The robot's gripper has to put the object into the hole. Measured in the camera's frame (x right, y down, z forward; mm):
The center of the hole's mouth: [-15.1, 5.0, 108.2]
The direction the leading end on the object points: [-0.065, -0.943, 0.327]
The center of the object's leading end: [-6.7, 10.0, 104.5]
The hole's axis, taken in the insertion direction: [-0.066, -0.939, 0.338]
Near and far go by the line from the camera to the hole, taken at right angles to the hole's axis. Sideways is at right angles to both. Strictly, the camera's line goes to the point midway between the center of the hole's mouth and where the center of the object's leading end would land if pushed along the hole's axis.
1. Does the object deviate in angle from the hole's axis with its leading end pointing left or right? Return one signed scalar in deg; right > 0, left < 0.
0
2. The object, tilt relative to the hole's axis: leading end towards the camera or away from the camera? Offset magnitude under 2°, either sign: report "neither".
neither
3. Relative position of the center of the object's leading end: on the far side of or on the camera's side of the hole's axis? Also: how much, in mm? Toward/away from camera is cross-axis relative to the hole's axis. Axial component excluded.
2 mm to the camera's side
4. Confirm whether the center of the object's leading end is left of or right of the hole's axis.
Right
